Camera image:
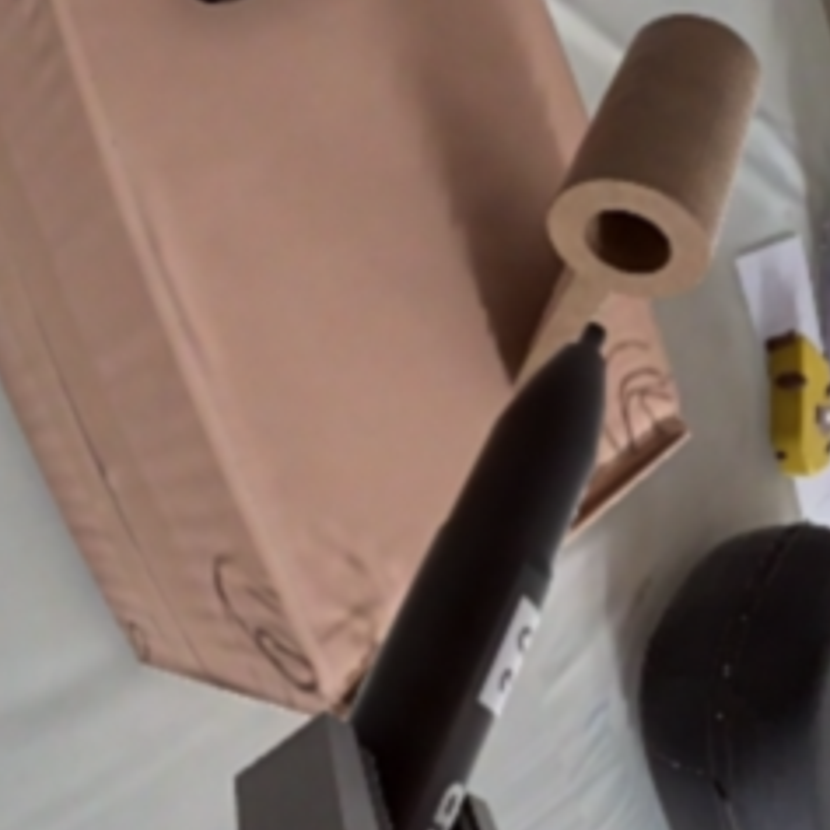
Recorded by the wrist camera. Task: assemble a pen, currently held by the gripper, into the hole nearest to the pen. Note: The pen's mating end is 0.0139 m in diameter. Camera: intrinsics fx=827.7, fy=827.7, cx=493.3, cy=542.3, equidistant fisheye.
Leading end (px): (599, 323)
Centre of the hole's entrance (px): (626, 243)
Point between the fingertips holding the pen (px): (370, 799)
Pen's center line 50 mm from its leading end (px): (453, 647)
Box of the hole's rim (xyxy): [582, 209, 671, 274]
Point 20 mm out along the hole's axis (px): (590, 335)
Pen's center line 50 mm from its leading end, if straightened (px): (467, 658)
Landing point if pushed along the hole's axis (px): (641, 213)
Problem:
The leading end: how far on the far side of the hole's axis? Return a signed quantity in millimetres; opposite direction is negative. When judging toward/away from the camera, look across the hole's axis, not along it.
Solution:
-7.9
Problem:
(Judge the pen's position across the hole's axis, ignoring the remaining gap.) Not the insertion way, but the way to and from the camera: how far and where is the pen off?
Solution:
7.9 mm too close to the camera
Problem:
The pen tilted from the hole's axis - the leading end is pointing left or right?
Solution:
Right
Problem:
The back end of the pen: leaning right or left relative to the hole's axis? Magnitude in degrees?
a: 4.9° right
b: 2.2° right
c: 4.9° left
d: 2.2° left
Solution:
d
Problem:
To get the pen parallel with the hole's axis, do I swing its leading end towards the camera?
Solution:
Yes
